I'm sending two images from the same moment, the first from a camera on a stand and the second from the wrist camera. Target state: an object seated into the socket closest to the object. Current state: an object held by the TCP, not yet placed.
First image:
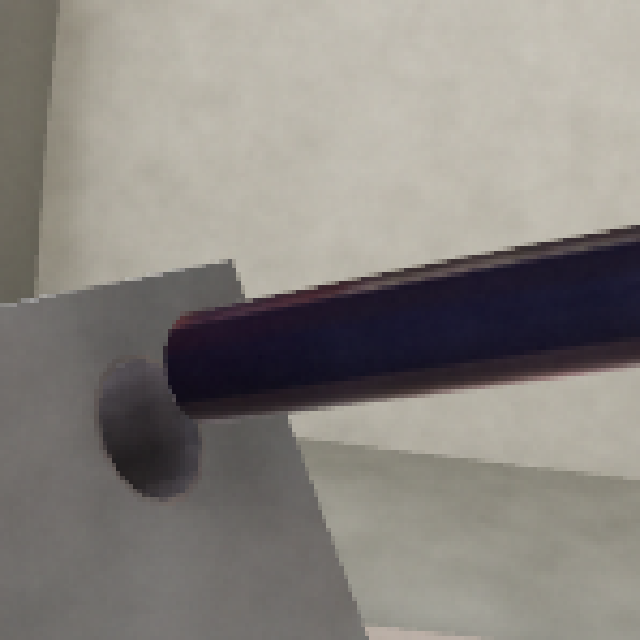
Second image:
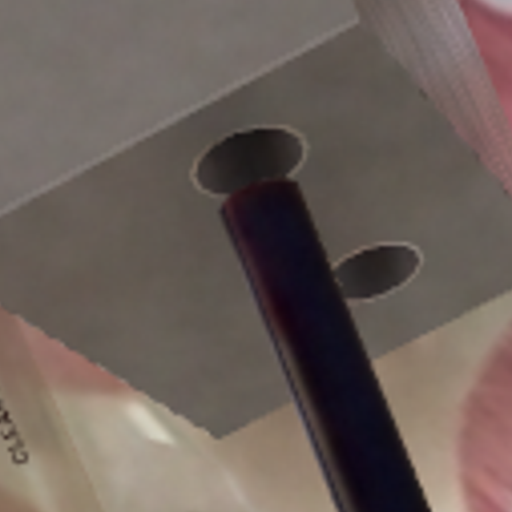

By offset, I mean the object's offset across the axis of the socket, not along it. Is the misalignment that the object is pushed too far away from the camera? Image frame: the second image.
No
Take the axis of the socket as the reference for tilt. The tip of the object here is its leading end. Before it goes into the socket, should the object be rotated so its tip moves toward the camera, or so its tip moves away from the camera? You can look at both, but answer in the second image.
It should be rotated so its tip moves away from the camera.
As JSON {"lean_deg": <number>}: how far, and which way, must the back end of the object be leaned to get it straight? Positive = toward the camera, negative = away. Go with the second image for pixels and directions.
{"lean_deg": 9}
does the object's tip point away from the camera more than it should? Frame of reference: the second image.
no
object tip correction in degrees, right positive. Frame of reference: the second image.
2
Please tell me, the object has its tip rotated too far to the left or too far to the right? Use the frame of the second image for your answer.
Too far to the left.
